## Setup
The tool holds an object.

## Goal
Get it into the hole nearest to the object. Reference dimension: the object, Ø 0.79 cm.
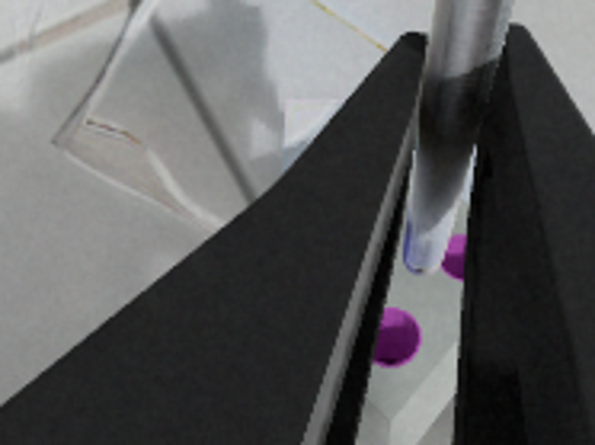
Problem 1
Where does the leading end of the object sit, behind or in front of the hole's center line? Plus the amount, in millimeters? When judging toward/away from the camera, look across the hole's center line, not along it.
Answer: 2.6 mm behind
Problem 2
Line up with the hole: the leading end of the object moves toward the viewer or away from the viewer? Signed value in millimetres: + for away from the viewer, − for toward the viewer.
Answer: -2.6
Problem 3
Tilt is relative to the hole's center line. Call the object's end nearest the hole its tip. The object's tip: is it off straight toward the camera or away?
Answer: Away, by 12°.
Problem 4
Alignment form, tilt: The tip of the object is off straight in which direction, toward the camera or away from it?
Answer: The tip is off straight by 12° away from the camera.
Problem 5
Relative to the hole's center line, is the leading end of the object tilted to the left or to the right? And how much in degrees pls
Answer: 0°
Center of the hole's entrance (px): [391, 336]
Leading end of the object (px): [422, 256]
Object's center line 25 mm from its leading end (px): [434, 197]
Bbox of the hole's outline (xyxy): [363, 310, 419, 364]
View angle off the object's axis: 21°
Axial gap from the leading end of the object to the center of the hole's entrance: 28.5 mm
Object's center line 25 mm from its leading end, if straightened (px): [438, 170]
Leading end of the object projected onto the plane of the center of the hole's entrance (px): [410, 327]
